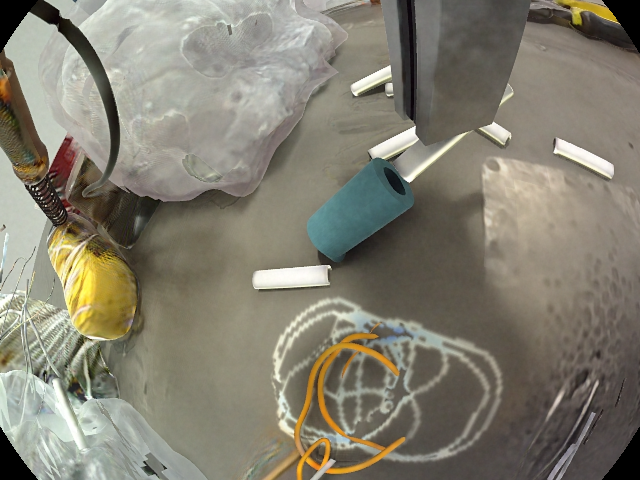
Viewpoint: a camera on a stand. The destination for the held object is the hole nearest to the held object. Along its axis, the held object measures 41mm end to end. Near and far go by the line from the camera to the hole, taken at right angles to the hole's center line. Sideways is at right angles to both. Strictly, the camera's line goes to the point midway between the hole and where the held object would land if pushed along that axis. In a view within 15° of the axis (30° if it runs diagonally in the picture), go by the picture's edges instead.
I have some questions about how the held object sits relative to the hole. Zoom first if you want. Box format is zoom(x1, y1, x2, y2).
zoom(350, 100, 450, 200)
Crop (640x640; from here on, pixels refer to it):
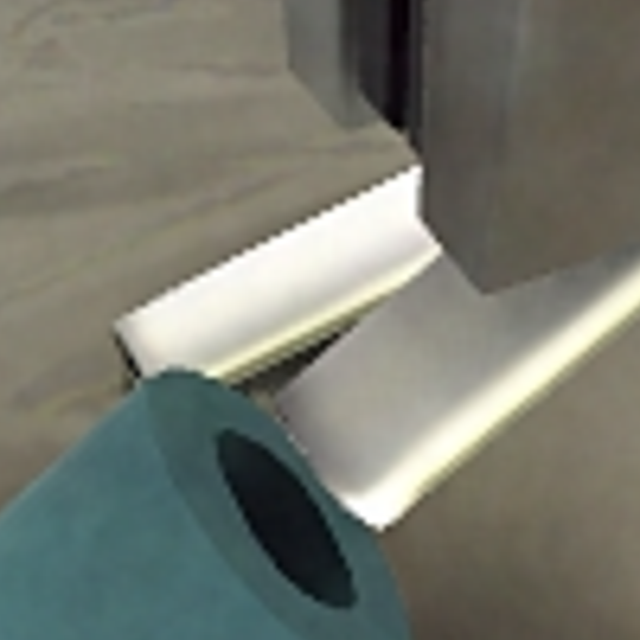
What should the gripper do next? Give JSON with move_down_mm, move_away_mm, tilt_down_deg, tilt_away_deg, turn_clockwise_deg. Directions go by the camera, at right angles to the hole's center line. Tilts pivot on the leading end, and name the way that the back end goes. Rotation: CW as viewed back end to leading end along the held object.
{"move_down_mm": 0.8, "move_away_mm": 1.3, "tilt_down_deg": 1, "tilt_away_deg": -8, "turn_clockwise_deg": 0}
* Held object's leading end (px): (323, 465)
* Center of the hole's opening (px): (286, 518)
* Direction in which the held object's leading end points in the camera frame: [-0.63, 0.53, 0.56]
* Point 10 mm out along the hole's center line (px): (445, 390)
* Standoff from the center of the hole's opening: 3.5 mm
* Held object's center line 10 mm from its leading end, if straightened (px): (488, 331)
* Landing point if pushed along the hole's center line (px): (268, 510)
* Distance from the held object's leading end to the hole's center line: 1.5 mm
